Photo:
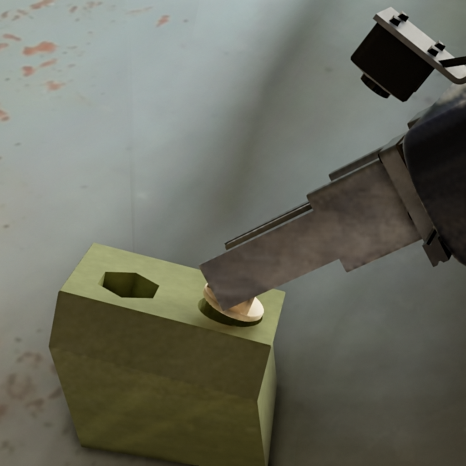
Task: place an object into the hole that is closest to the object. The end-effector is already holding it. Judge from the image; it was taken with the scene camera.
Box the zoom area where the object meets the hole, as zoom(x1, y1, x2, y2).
zoom(160, 230, 280, 350)
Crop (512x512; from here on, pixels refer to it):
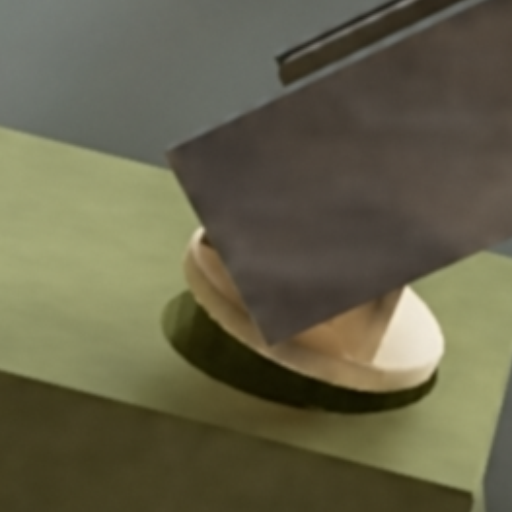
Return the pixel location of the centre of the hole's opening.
(299, 346)
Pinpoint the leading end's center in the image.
(307, 315)
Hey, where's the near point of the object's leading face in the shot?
(294, 371)
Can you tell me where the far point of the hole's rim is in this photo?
(312, 289)
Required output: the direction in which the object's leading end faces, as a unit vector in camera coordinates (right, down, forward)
[-0.39, 0.85, 0.35]
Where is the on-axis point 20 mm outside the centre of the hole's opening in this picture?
(347, 142)
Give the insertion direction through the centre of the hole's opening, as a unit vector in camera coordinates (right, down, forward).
[-0.21, 0.91, 0.36]
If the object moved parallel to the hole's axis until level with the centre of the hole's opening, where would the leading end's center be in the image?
(295, 364)
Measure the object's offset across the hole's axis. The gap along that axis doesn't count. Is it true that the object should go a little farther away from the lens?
Yes
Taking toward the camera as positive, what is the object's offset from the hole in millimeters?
4 mm
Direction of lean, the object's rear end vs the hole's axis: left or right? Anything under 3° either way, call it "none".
Right
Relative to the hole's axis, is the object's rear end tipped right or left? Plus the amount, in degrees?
11° right
